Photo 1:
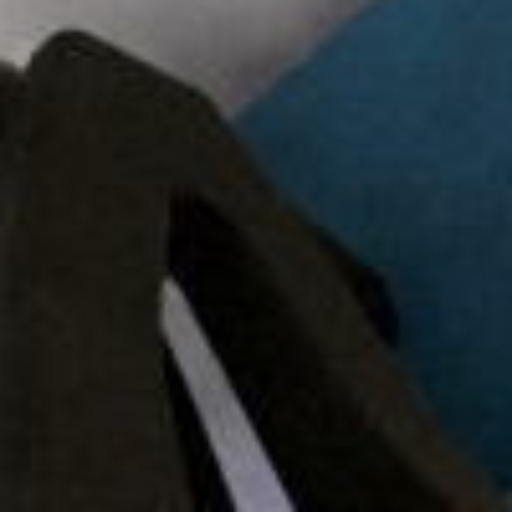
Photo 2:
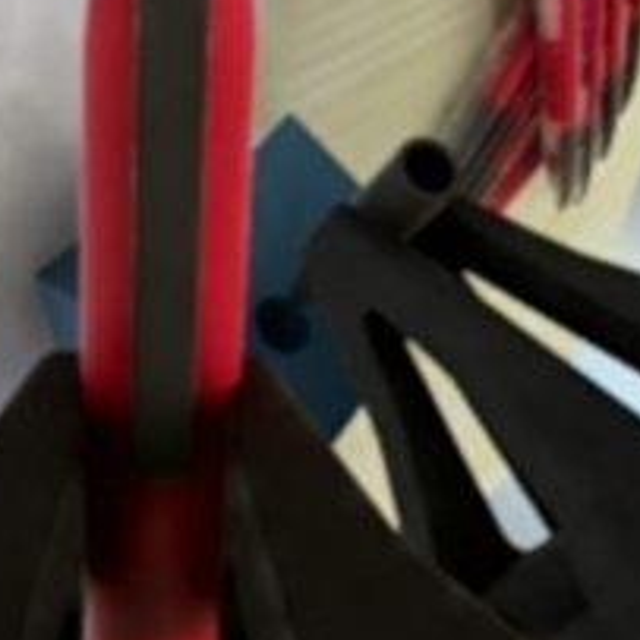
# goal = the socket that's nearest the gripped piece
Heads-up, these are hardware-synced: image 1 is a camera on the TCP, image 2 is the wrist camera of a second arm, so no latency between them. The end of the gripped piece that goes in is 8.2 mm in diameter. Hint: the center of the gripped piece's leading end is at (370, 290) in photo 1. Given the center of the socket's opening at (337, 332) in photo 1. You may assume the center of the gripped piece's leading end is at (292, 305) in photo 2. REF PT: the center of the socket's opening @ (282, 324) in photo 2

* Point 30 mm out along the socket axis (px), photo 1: (116, 220)
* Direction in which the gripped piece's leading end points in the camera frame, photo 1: [0.67, 0.40, 0.63]
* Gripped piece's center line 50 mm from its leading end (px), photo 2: (422, 174)
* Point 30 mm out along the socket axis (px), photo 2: (389, 251)
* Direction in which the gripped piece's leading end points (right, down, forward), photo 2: [-0.33, 0.56, 0.76]
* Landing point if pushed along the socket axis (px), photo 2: (291, 306)
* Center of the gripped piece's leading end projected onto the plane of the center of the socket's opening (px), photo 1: (372, 291)
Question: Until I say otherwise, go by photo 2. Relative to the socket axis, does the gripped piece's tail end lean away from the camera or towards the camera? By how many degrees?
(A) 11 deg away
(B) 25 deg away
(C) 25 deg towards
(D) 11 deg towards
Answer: D
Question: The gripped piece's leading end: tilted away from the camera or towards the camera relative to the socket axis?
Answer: Away
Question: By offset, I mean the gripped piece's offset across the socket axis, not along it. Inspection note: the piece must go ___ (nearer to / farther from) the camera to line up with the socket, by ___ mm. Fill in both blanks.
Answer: Nearer to, 3.9 mm
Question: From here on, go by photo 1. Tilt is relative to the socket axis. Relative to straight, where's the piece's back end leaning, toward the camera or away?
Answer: It's leaning away from the camera.
